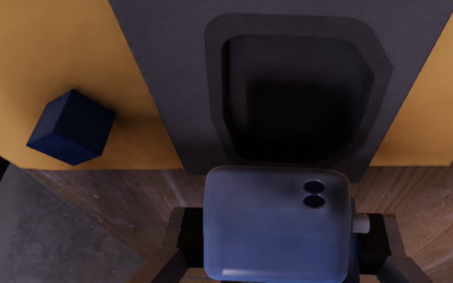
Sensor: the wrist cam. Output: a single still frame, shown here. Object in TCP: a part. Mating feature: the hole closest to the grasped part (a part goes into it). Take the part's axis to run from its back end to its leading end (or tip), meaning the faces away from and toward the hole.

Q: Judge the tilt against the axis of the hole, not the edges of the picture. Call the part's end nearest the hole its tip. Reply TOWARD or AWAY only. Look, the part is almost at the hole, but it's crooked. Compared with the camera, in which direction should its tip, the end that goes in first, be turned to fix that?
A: AWAY
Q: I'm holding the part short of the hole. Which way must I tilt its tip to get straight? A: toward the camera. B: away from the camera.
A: B
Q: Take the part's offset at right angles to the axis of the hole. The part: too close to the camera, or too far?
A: Too far
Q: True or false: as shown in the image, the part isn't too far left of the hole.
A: False
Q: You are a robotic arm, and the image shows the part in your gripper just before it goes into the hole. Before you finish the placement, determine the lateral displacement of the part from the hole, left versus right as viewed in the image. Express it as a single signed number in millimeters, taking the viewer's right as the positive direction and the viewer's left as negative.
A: -2.8 mm
